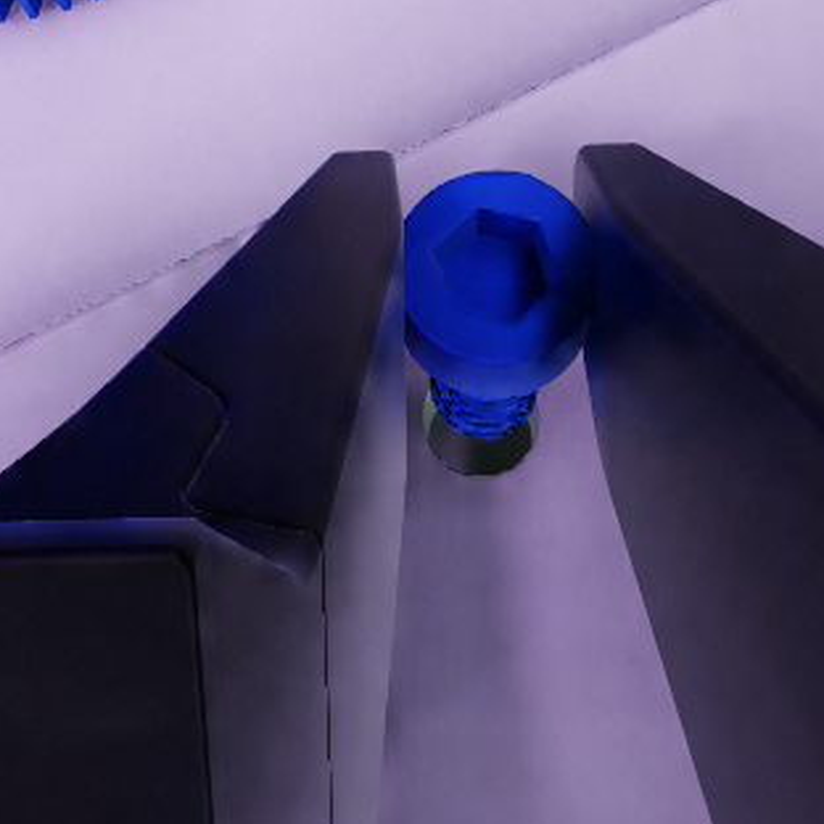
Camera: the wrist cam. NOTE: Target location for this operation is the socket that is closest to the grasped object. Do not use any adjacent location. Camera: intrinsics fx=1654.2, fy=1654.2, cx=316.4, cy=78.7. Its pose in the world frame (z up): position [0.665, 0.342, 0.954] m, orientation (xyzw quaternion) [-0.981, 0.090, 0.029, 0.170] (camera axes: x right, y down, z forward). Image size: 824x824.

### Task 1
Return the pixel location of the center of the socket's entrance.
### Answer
(480, 417)
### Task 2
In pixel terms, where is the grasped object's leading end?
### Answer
(483, 386)
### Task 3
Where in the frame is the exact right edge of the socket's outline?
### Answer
(538, 417)
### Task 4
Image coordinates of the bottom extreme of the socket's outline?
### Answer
(482, 476)
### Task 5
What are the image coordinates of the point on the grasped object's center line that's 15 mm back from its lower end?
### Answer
(487, 330)
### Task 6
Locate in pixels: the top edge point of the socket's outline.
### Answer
(478, 360)
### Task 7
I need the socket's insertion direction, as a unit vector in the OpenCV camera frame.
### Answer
[0.09, 0.33, 0.94]
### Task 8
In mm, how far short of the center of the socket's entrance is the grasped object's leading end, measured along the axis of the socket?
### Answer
Hard to tell when looking along the axis: roughly 0 to 8 mm. A look from the side would settle it.
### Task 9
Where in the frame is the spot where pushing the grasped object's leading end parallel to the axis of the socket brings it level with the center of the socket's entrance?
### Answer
(483, 393)
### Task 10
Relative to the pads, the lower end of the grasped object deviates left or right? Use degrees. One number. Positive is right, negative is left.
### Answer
+3
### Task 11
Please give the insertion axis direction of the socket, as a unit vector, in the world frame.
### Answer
[0.00, 0.00, -1.00]
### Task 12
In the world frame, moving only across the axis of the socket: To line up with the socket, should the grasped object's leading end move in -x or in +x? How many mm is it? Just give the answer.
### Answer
1 mm -x
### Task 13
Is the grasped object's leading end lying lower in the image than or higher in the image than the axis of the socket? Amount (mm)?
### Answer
2 mm higher
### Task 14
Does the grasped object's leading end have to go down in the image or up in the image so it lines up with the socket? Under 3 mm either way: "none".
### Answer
none
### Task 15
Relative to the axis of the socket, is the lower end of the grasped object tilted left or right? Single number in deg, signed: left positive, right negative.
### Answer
+1
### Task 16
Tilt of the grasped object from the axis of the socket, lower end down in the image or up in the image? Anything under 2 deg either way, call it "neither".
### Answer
Down
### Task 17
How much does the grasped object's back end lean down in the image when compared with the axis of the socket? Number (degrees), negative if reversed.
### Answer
-6
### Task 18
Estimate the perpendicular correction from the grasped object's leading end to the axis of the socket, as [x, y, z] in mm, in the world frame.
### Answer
[-0.6, -1.8, 0.0]
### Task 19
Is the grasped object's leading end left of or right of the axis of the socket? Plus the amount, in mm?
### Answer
0 mm
